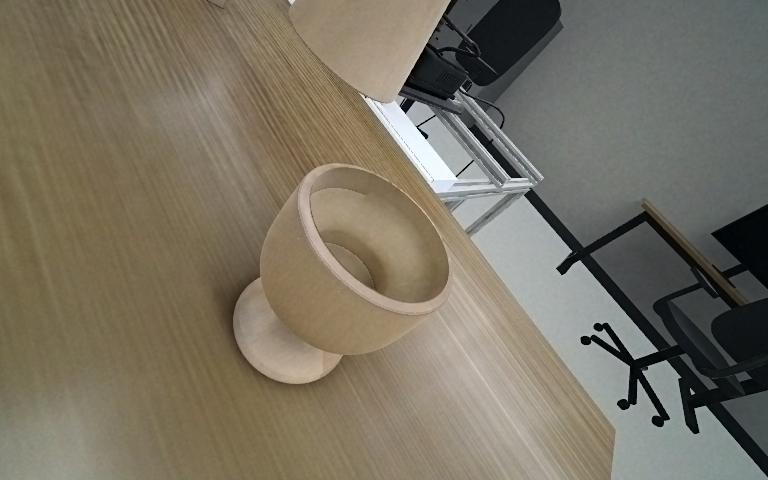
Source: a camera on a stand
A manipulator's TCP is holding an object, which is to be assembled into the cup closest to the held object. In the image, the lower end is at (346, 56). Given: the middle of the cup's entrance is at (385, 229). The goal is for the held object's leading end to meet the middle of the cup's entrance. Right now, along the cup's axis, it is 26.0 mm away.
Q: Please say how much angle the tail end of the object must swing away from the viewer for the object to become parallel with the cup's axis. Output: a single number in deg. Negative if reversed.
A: 0
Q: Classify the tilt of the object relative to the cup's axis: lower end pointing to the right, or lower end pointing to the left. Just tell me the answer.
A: Left
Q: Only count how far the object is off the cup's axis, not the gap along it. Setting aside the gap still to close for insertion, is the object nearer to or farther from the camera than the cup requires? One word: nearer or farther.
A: farther
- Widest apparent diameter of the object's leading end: 139 px
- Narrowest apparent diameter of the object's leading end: 39 px
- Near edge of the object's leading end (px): (322, 65)
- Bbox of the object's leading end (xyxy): [287, 7, 394, 104]
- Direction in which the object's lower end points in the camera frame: [-0.63, 0.54, 0.56]
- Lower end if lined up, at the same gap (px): (456, 154)
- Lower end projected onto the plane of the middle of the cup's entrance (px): (293, 153)
